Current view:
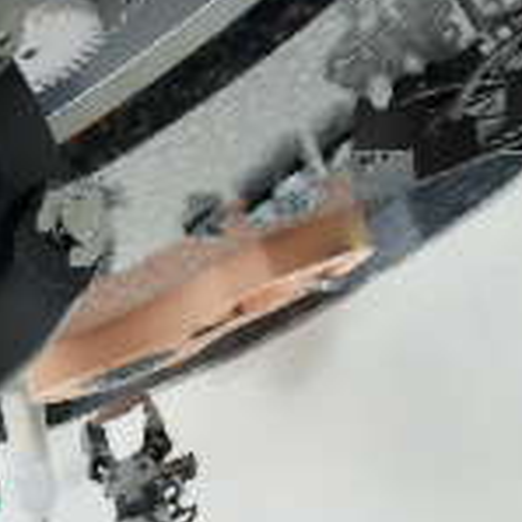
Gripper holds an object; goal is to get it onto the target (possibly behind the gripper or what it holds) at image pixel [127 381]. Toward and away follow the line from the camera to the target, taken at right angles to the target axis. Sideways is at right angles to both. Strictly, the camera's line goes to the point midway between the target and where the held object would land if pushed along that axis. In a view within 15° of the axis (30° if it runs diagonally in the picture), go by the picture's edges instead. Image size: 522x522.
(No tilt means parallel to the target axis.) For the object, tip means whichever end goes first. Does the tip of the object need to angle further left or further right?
Further right

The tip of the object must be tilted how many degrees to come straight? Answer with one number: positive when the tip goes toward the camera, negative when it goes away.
-20°

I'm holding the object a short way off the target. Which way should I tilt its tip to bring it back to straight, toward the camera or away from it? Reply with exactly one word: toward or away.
away

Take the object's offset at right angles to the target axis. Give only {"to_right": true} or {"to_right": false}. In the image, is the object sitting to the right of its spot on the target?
{"to_right": false}

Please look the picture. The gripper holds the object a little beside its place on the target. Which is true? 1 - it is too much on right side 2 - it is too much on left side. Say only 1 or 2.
2

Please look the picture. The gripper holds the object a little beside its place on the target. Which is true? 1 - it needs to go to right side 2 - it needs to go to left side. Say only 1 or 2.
1
